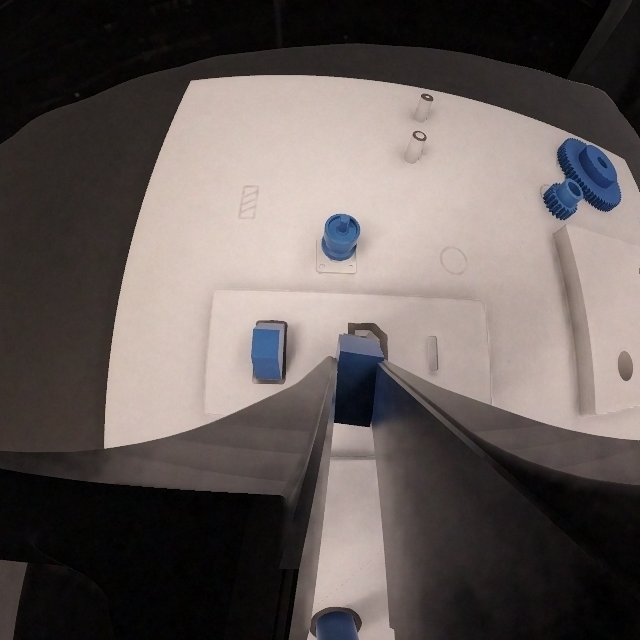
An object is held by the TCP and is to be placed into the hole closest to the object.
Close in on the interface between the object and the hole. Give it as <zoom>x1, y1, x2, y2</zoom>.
<zoom>270, 290, 420, 440</zoom>
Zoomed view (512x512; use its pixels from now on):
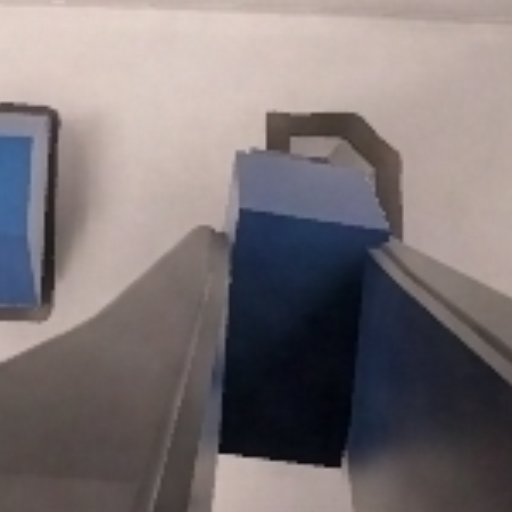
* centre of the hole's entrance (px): (333, 215)
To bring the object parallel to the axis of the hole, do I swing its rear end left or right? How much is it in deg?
right, 5°
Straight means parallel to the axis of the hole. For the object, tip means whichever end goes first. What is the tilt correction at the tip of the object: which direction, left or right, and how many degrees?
Left, 5°
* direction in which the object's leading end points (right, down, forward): [0.04, -0.22, 0.97]
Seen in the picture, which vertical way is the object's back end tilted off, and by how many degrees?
Down, 28°
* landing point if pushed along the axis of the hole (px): (259, 248)
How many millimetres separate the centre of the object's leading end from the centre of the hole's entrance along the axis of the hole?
Unclear when looking along the axis: roughly 8 to 22 mm. A side view would settle it.
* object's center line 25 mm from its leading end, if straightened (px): (320, 187)
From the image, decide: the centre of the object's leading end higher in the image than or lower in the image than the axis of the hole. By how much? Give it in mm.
lower, 3.7 mm
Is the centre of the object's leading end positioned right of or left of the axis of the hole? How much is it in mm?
left, 8.5 mm
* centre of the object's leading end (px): (275, 232)
